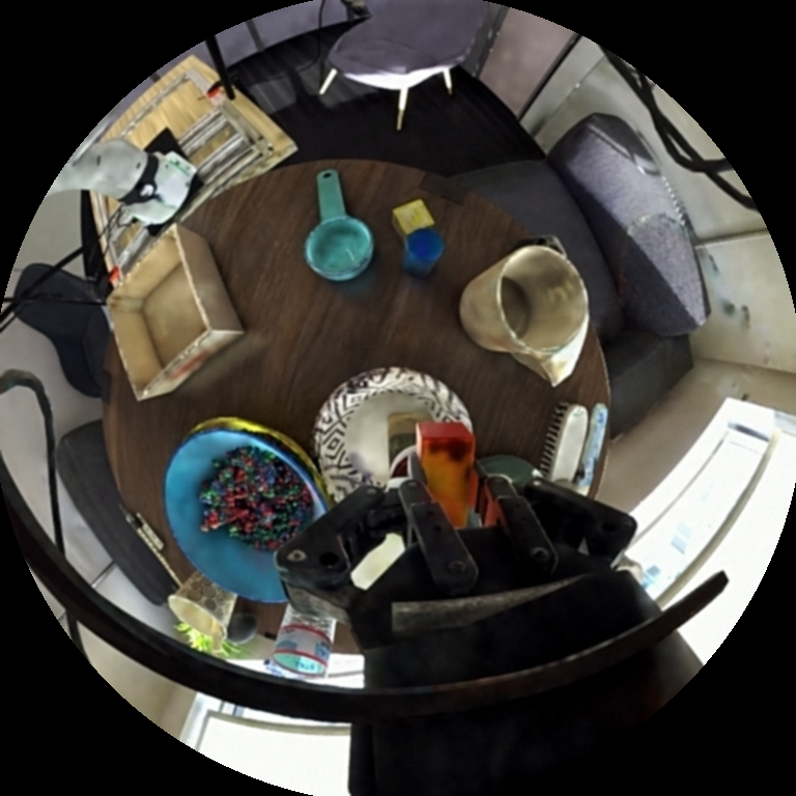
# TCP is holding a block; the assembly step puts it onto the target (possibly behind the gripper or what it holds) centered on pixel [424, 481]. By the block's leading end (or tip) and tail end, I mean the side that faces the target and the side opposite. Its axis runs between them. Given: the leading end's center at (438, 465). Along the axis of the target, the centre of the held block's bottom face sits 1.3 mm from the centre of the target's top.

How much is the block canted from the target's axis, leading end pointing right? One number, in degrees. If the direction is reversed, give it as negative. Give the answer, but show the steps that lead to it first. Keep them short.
Leading end at (438, 465)
20 mm back along its center line: (443, 480)
If it were straight, that would be at (444, 480)
The difference has a component of 0.8 px left
At about 1.74 px/mm, that's 0.8 / 1.74 = 0.5 mm
Its tail end leans asin(0.5 / 20) = 1° that way, so its leading end points right
Final answer: 1
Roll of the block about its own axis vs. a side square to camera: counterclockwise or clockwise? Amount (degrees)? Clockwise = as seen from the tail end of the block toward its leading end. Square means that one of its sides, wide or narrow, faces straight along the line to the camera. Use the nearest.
21° clockwise
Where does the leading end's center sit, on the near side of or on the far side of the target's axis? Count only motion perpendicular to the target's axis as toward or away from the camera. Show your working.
Leading end at (438, 465), target at (424, 481)
Gap along the axis ≈ 1.3 mm
Pushed straight on, it lands at (437, 465)
Its miss has a component of 11.0 px to the near side
Scale that way ≈ 1.34 px/mm
Offset = 11.0 / 1.34 = 8.2 mm
Final answer: near side
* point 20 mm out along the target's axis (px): (428, 496)
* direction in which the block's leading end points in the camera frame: [-0.02, -0.20, 0.98]
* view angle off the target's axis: 29°
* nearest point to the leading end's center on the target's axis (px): (424, 482)
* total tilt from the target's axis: 1°
